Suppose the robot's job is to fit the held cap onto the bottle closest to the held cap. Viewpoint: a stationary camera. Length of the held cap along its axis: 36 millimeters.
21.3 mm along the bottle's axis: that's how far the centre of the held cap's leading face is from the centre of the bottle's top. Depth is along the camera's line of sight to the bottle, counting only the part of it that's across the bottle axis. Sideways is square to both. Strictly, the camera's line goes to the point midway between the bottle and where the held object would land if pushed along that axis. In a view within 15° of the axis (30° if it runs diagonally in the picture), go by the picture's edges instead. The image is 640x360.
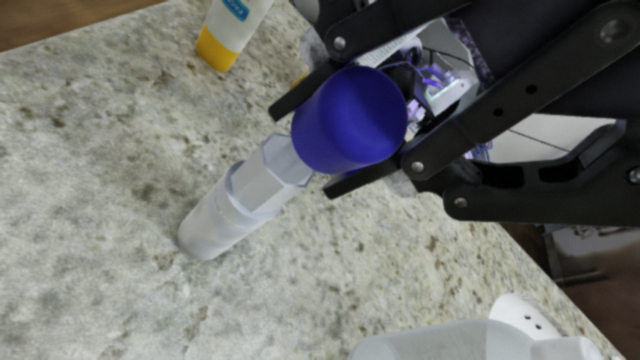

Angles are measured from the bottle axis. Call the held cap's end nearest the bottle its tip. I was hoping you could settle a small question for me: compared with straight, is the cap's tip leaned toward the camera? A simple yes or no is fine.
No

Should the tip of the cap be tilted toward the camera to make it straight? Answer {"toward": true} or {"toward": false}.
{"toward": true}

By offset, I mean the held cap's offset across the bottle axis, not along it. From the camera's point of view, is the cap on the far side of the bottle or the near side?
The far side

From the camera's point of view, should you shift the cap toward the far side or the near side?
The near side

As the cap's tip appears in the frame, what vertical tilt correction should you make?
Tip tilted down

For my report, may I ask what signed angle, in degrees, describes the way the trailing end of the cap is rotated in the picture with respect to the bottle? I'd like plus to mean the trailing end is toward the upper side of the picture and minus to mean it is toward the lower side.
-4.7°

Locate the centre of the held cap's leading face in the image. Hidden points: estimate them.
x=329, y=134

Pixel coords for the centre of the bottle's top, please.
x=289, y=159

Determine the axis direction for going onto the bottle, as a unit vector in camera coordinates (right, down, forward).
[-0.61, 0.43, 0.67]

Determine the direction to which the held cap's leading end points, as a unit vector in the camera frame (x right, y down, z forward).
[-0.38, 0.09, 0.92]

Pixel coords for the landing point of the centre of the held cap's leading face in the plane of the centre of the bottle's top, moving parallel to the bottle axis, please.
x=302, y=157

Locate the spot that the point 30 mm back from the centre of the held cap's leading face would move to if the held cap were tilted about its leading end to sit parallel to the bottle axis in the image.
x=379, y=92
